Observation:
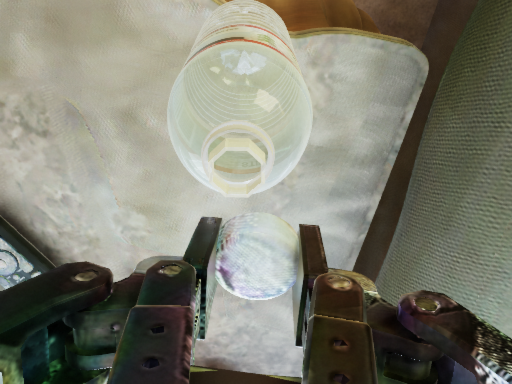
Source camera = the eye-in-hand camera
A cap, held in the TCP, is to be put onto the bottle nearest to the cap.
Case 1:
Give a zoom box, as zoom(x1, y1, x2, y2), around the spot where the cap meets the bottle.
zoom(100, 90, 340, 330)
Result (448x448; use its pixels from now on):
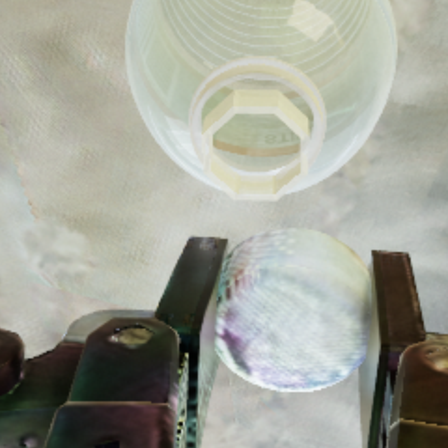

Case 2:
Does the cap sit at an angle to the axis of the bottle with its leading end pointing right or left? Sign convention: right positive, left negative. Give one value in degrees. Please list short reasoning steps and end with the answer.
Leading end at [294, 293]
10 mm back along its center line: [290, 332]
If it were straight, that would be at [294, 331]
The difference has a component of 3.9 px left
At about 6.33 px/mm, that's 3.9 / 6.33 = 0.6 mm
Its tail end leans asin(0.6 / 10) = 3° that way, so its leading end points right
Answer: 3

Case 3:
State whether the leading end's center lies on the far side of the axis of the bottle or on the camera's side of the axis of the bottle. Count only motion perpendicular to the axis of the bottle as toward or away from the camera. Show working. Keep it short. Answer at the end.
Leading end at [294, 293], bottle at [255, 155]
Gap along the axis ≈ 29.4 mm
Pushed straight on, it lands at [292, 203]
Its miss has a component of 47.2 px away from the camera
Scale that way ≈ 4.51 px/mm
Offset = 47.2 / 4.51 = 10.5 mm
Answer: Far side

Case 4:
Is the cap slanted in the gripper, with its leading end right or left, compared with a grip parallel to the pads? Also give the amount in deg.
0°

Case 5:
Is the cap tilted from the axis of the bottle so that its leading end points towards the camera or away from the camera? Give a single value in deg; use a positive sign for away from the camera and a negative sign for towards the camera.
-1

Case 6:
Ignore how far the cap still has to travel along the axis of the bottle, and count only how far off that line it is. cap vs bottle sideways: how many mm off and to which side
7.4 mm, right

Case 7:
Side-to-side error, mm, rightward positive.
7.4 mm

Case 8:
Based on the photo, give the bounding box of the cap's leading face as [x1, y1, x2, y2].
[214, 226, 374, 354]

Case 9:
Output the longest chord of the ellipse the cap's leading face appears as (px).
160 px

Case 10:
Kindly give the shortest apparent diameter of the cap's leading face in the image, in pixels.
126 px

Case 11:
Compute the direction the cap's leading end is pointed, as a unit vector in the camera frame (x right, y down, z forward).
[0.06, -0.52, 0.85]

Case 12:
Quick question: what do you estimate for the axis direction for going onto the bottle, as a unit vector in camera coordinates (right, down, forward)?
[-0.01, -0.50, 0.86]

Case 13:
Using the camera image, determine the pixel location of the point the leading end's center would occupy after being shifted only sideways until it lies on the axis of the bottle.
[250, 240]

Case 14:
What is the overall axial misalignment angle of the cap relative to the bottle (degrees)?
4°
